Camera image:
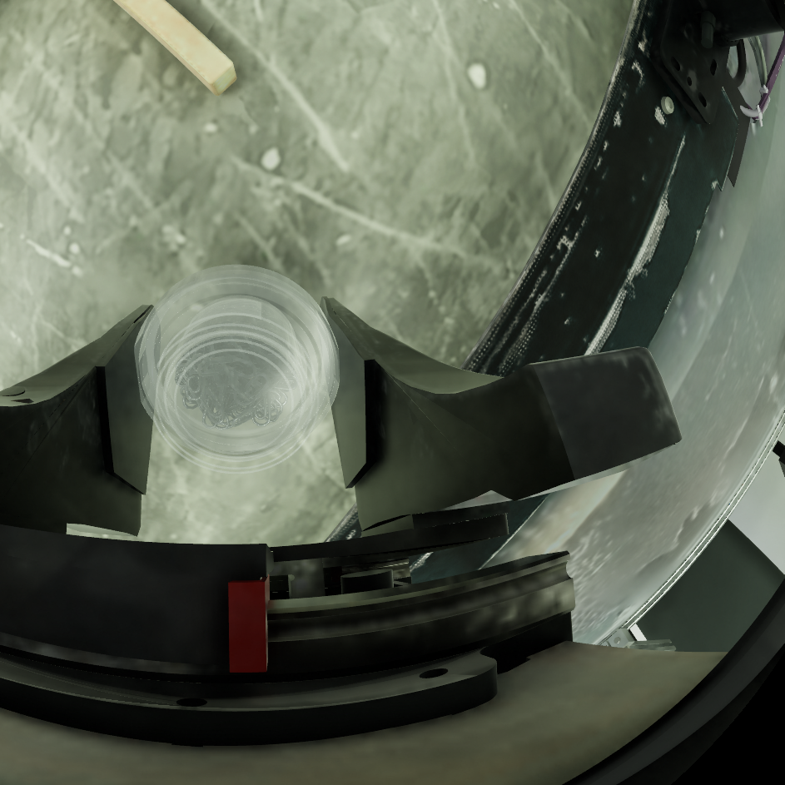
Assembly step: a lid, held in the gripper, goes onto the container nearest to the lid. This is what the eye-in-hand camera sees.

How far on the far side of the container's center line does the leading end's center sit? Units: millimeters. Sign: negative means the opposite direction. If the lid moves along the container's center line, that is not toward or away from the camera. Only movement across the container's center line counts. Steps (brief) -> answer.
Leading end at (237, 359), container at (233, 406)
Gap along the axis ≈ 10.8 mm
Pushed straight on, it lands at (238, 347)
Its miss has a component of 59.3 px to the near side
Scale that way ≈ 2.71 px/mm
Offset = 59.3 / 2.71 = 21.9 mm
So: -21.9
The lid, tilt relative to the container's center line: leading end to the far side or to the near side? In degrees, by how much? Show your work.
If it were straight, the lid would be seen about 22° from end-on
It's seen about 26° from end-on
Its back end leans 26 - 22 = 4° to the far side, so its leading end points to the near side
So: Near side, 4 degrees
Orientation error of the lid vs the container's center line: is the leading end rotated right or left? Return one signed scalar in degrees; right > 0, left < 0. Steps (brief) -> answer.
Leading end at (237, 359)
10 mm back along its center line: (235, 374)
If it were straight, that would be at (235, 373)
The difference has a component of 0.6 px right
At about 3.57 px/mm, that's 0.6 / 3.57 = 0.2 mm
Its back end leans asin(0.2 / 10) = 1° that way, so its leading end points left
So: -1
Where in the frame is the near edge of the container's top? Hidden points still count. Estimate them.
(241, 339)
